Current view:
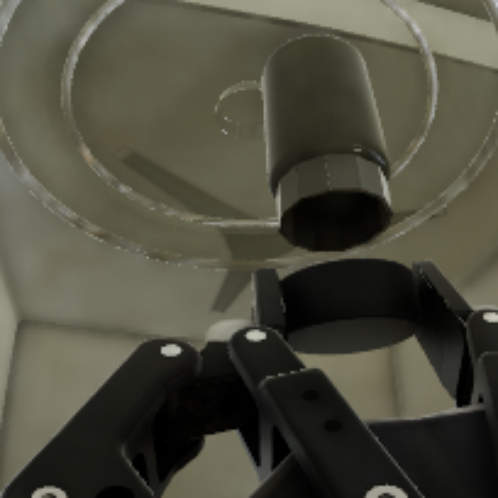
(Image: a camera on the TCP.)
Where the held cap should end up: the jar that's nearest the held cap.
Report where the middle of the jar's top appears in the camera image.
[336, 222]

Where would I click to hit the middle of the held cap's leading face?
[344, 284]

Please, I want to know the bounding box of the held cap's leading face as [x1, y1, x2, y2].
[274, 255, 414, 306]

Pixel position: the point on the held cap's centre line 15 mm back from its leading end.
[349, 331]

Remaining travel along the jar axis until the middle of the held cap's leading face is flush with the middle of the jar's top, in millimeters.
21 mm

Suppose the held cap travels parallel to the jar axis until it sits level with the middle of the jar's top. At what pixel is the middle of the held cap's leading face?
[336, 225]

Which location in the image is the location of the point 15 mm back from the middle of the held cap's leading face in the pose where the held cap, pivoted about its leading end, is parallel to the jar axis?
[350, 329]

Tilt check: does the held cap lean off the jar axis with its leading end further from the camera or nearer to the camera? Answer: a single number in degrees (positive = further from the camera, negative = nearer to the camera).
-6

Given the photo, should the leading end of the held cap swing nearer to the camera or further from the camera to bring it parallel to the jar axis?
further

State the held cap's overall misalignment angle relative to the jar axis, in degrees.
6 degrees
